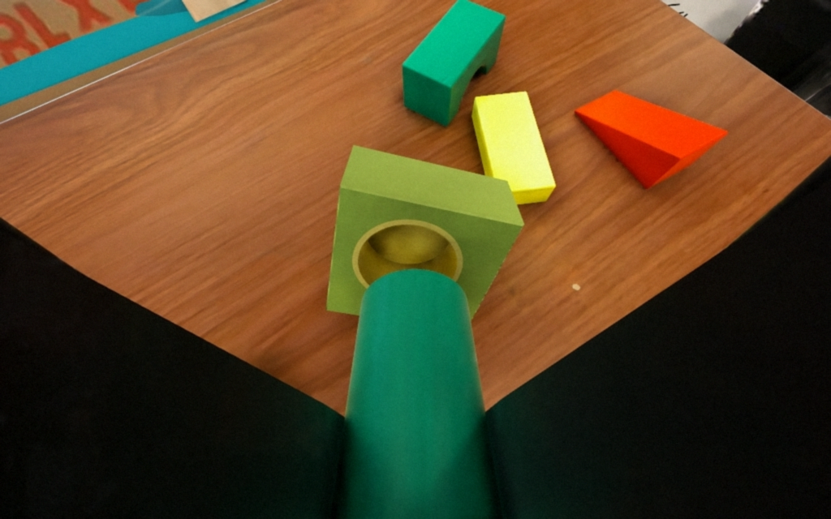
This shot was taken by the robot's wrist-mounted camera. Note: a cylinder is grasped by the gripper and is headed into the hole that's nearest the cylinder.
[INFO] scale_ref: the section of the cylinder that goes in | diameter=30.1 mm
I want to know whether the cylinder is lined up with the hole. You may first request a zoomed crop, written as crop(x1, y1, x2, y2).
crop(140, 19, 640, 519)
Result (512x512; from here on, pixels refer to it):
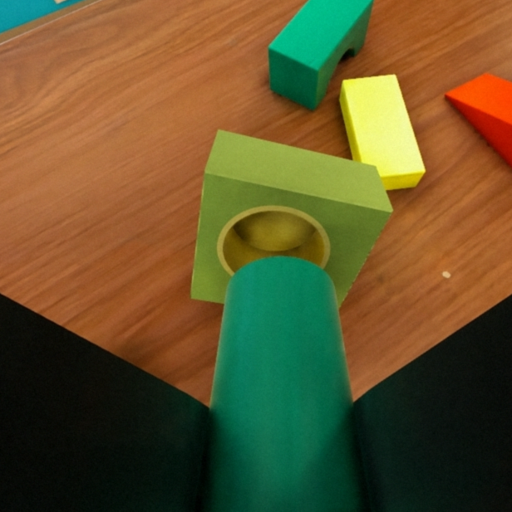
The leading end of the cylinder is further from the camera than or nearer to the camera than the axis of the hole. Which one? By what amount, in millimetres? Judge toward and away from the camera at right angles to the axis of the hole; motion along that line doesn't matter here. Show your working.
Leading end at x=280, y=293, hole at x=273, y=252
Gap along the axis ≈ 14.6 mm
Pushed straight in, it lands at x=281, y=257
Its miss has a component of 5.1 px further from the camera
Scale that way ≈ 2.42 px/mm
Offset = 5.1 / 2.42 = 2.1 mm
So: further, 2.1 mm
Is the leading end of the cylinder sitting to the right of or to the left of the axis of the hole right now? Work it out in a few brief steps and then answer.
Leading end at x=280, y=293, hole at x=273, y=252
Gap along the axis ≈ 14.6 mm
Pushed straight in, it lands at x=281, y=257
Its miss has a component of 7.7 px to the right
Scale that way ≈ 3.29 px/mm
Offset = 7.7 / 3.29 = 2.3 mm
So: right
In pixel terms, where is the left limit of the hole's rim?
x=222, y=251
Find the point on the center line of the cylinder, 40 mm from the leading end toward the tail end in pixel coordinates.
x=281, y=452
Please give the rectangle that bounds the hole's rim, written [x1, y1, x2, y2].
[222, 210, 324, 287]
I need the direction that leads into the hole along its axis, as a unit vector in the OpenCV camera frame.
[0.01, -0.66, 0.75]
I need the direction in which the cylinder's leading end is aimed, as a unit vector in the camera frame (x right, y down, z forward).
[0.00, -0.67, 0.74]
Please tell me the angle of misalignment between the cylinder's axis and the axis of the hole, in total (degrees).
1 degree
